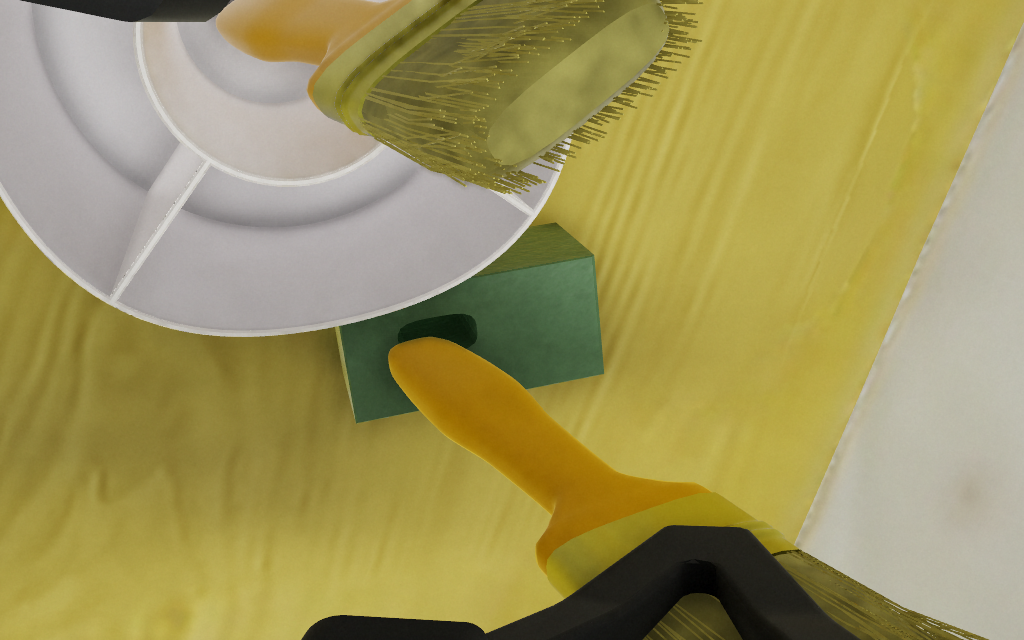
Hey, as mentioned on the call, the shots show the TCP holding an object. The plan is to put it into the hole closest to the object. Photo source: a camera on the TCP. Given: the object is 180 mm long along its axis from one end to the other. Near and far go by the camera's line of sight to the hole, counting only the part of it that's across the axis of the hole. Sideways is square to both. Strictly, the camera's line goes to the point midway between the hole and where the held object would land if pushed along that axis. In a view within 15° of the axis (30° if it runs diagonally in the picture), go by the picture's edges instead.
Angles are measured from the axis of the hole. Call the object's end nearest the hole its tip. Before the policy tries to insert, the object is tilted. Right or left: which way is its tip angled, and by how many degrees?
Left, 12 degrees
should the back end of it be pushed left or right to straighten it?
left
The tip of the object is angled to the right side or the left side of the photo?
It is angled to the left side.
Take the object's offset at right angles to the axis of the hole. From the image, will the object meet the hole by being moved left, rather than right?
No
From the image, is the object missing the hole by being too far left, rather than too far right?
Yes
